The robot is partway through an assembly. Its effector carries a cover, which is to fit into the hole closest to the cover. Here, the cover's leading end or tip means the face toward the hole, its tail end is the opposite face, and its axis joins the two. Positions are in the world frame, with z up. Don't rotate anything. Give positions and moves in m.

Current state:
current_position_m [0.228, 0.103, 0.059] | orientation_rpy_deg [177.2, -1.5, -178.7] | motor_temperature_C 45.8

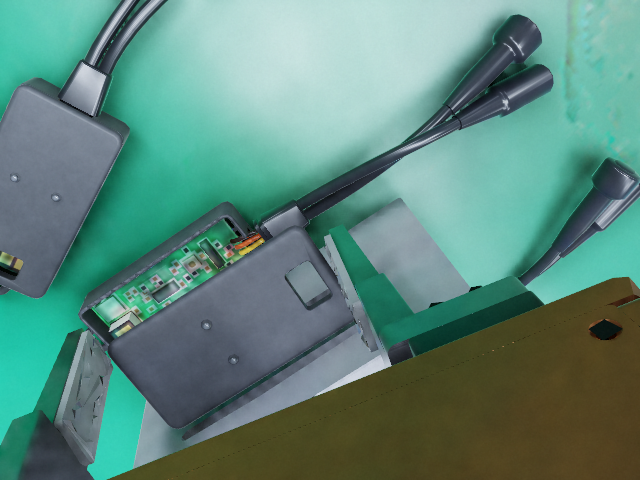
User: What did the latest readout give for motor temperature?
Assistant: 45.8 C
